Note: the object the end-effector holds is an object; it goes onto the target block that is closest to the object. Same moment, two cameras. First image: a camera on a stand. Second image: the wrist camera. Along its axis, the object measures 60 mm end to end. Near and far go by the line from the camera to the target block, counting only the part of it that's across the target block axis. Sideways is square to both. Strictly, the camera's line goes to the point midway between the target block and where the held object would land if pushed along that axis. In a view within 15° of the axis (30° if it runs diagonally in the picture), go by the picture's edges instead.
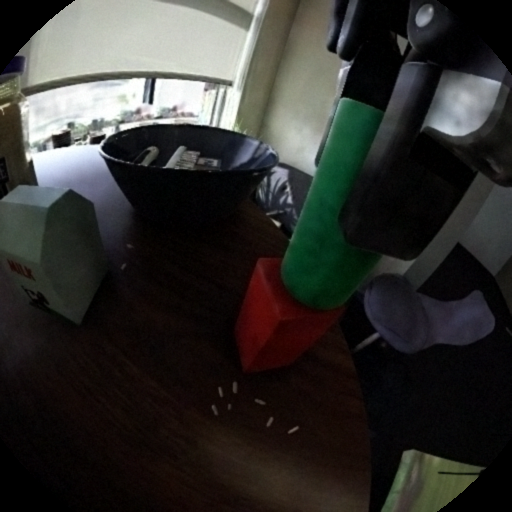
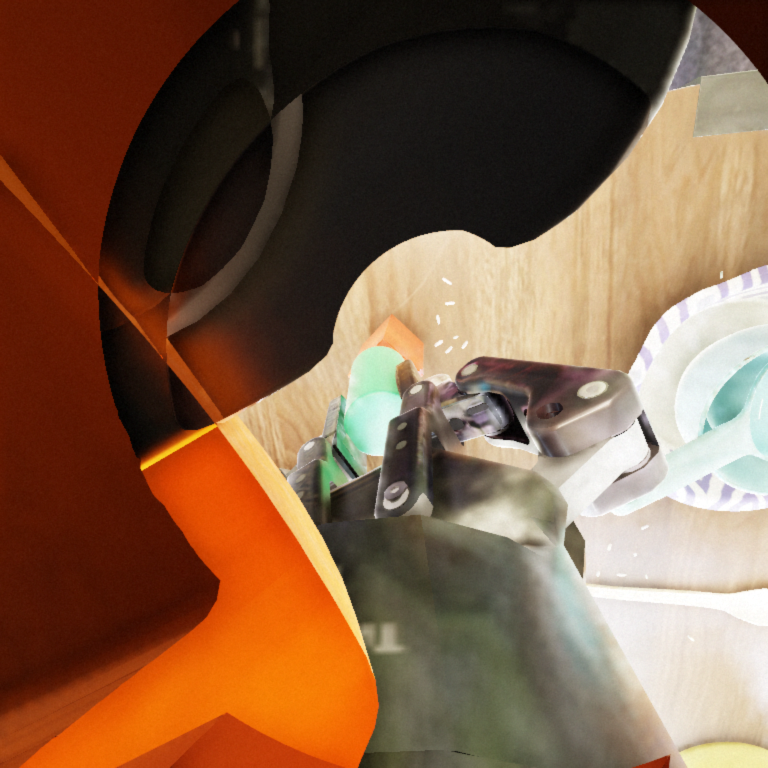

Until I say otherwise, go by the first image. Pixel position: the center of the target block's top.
(302, 283)
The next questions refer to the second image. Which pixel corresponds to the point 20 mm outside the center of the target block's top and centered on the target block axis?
(381, 389)
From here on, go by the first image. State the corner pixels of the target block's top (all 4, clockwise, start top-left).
(257, 257), (317, 257), (347, 309), (280, 320)
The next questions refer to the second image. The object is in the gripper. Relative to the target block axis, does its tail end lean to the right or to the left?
right
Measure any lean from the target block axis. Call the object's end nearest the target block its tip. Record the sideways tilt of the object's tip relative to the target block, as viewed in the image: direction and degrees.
Left, 7°
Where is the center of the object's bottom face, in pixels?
(379, 372)
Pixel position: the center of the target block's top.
(385, 375)
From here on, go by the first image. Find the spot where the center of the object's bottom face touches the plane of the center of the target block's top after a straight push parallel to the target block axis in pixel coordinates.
(312, 284)
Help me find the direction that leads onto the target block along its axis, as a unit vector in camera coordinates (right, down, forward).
[-0.24, 0.72, 0.65]
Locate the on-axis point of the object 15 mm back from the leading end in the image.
(332, 249)
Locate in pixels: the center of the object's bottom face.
(316, 277)
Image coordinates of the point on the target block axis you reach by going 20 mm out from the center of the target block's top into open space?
(325, 243)
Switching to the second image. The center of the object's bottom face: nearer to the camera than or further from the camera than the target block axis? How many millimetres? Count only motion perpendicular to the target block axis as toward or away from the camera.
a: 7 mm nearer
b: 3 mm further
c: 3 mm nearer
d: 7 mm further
c
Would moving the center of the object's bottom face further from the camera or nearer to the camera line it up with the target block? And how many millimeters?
further, 3 mm
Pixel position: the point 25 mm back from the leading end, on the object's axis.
(380, 391)
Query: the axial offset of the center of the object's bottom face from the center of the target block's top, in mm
4 mm
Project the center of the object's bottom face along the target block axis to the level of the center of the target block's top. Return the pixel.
(379, 369)
